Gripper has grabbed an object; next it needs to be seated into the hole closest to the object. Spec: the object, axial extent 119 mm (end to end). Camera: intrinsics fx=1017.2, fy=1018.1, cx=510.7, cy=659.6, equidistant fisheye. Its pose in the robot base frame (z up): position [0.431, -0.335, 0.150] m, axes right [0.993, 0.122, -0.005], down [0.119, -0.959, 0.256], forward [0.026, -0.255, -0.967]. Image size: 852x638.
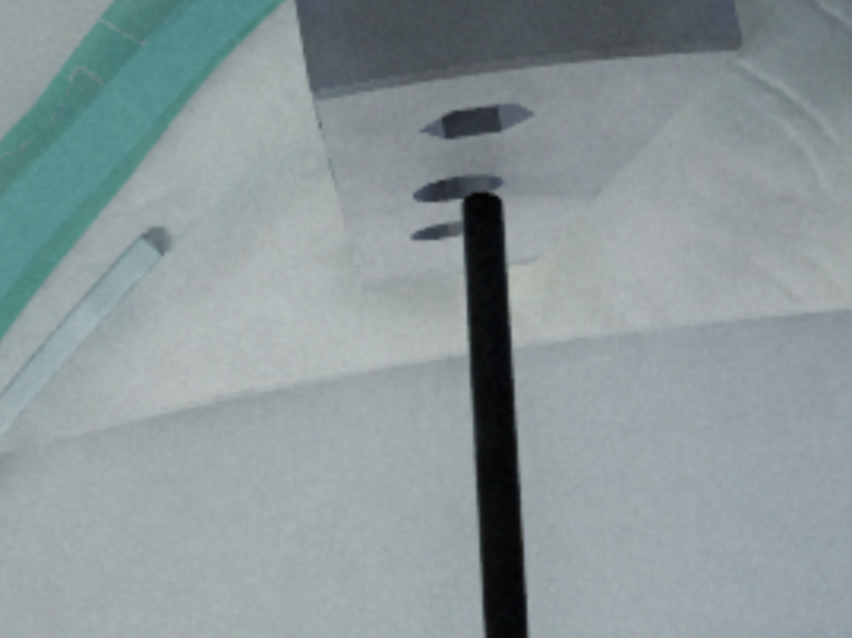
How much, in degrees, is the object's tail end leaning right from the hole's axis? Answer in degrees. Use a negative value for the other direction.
-7

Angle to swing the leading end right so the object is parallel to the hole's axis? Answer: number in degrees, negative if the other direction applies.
-7

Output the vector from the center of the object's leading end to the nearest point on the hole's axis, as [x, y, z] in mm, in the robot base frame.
[-1.7, -0.5, 0.4]

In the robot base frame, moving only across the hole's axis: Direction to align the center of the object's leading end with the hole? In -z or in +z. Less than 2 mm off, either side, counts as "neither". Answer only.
neither

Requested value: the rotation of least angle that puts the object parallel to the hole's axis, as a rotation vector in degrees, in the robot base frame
[13, 4, 7]
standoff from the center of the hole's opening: 1.7 mm

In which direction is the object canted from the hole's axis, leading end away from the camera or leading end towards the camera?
away

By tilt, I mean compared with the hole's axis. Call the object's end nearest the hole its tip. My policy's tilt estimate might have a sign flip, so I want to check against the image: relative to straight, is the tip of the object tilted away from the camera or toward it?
The tip is tilted away from the camera.
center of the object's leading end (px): (482, 204)
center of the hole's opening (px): (458, 188)
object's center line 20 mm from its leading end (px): (495, 427)

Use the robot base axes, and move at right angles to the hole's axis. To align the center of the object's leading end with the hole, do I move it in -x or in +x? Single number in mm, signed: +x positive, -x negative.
-1.7

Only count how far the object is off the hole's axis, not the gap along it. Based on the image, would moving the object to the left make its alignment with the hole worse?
No

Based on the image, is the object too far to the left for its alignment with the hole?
No
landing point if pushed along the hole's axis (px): (479, 185)

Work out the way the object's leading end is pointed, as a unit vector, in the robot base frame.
[-0.18, 0.96, -0.23]
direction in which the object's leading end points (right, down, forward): [-0.06, -1.00, -0.02]
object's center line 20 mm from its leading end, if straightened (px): (523, 429)
